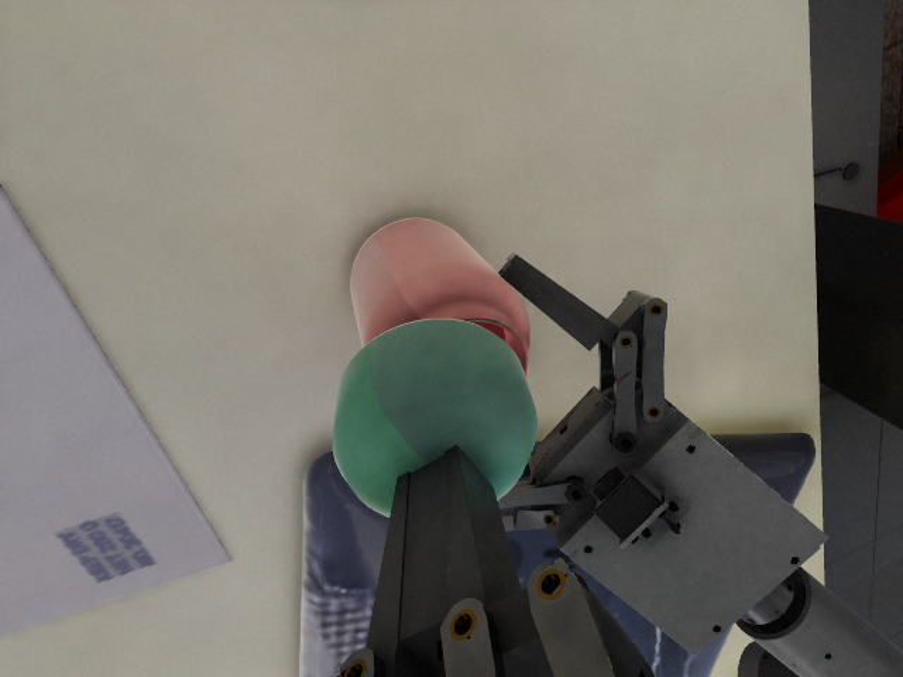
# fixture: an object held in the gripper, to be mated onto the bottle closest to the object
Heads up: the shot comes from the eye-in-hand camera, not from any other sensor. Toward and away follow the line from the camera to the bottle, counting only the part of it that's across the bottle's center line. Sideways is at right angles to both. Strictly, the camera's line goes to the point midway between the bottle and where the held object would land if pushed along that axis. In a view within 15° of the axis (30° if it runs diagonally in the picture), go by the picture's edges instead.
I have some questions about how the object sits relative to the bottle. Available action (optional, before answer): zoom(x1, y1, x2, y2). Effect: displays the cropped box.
zoom(200, 200, 590, 590)
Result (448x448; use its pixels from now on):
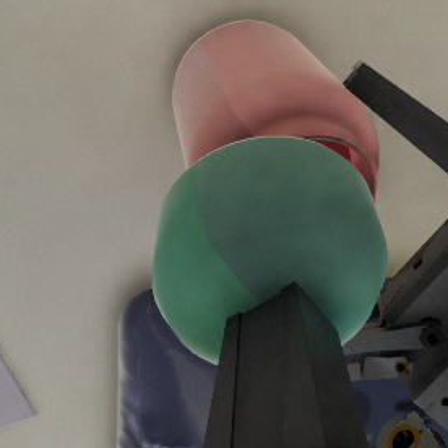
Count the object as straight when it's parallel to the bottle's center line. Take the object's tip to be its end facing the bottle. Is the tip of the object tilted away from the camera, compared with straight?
No
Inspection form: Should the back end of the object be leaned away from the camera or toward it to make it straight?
The back end should be leaned 2° toward the camera.
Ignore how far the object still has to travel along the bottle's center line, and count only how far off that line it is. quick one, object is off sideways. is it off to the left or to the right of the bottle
to the left
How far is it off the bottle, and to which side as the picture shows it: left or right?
16.0 mm to the left
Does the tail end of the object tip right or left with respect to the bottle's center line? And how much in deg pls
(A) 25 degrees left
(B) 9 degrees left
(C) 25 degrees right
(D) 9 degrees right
B
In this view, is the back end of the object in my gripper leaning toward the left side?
Yes
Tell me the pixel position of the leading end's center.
(265, 226)
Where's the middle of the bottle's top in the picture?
(305, 202)
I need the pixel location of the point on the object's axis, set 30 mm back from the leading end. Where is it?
(273, 289)
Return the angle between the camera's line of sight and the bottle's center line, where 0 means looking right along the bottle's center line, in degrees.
34 degrees
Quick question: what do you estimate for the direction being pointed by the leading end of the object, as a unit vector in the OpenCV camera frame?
[-0.11, -0.52, 0.85]
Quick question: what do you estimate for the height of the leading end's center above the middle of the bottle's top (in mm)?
10.4 mm
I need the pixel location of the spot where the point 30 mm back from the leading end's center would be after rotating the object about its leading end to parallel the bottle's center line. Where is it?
(287, 280)
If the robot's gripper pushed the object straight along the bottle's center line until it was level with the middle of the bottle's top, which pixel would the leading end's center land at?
(259, 210)
